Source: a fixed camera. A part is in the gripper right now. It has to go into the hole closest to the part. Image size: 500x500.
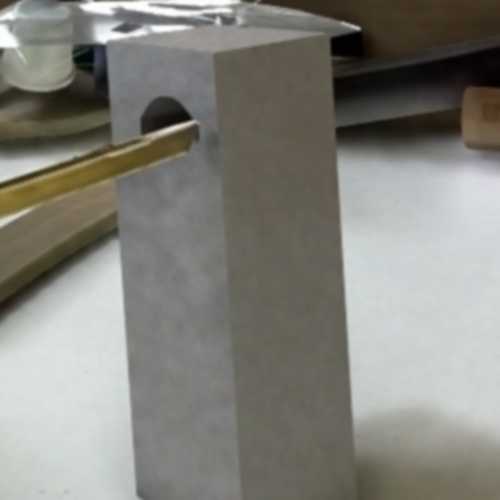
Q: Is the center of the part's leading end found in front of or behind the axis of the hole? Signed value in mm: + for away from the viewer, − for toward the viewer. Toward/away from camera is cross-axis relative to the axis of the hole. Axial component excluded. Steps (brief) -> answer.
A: Leading end at (197, 123), hole at (168, 120)
Gap along the axis ≈ 1.1 mm
Pushed straight in, it lands at (203, 121)
Its miss has a component of 34.0 px toward the viewer
Scale that way ≈ 4.12 px/mm
Offset = 34.0 / 4.12 = 8.3 mm
Final answer: -8.3
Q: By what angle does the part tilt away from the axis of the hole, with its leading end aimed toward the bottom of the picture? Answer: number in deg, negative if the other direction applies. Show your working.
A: Leading end at (197, 123)
30 mm back along its center line: (20, 193)
If it were straight, that would be at (10, 163)
The difference has a component of 31.3 px toward the bottom of the picture
At about 8.21 px/mm, that's 31.3 / 8.21 = 3.8 mm
Its back end leans asin(3.8 / 30) = 7° that way, so its leading end points toward the top of the picture
Final answer: -7
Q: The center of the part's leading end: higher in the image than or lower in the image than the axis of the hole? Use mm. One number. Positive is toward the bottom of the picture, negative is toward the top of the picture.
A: 1.2
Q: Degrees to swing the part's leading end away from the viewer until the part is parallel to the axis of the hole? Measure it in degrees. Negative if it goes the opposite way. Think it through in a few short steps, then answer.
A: If it were straight, the part would be seen about 53° from end-on
It's seen about 52° from end-on
Its back end leans 53 - 52 = 1° toward the viewer, so its leading end points away from the viewer
Final answer: -1
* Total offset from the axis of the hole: 8.3 mm
